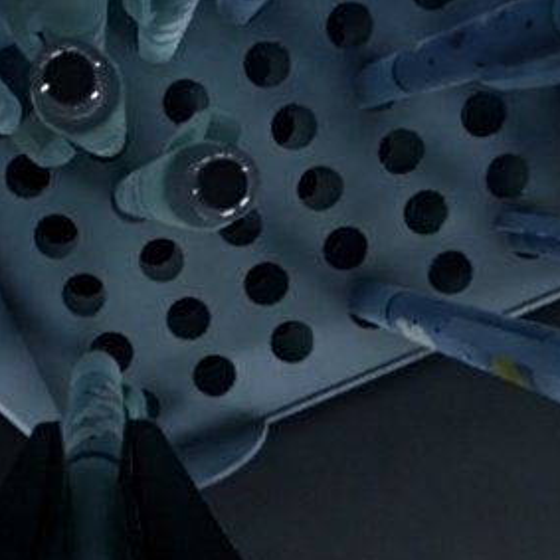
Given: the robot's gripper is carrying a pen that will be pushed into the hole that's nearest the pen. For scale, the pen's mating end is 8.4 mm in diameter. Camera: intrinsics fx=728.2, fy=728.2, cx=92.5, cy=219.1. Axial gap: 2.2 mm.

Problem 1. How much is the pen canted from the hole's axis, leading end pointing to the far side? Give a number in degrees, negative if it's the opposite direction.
8

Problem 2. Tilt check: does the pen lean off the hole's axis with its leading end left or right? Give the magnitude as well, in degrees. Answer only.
1 deg left

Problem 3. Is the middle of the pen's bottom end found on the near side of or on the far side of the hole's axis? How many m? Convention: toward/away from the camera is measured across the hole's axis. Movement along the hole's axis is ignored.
0.0023 m to the far side

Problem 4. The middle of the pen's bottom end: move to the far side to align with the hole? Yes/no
no
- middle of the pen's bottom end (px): (96, 364)
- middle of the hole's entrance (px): (111, 353)
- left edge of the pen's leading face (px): (80, 363)
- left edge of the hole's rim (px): (89, 352)
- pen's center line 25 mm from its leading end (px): (96, 385)
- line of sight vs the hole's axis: 19 deg
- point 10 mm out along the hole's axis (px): (111, 366)
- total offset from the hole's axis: 0.0044 m
